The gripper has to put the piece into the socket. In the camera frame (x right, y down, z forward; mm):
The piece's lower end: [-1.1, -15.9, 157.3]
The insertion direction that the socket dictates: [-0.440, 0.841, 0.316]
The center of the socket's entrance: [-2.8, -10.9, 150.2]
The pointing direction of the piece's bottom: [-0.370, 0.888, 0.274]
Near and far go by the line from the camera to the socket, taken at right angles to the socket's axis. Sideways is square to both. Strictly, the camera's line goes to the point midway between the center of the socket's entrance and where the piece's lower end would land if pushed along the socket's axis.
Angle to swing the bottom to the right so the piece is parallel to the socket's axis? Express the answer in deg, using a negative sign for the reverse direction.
-5

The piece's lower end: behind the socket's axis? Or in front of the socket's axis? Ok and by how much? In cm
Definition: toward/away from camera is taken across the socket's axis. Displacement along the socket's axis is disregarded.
Behind, 0.83 cm

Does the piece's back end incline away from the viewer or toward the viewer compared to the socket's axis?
Away
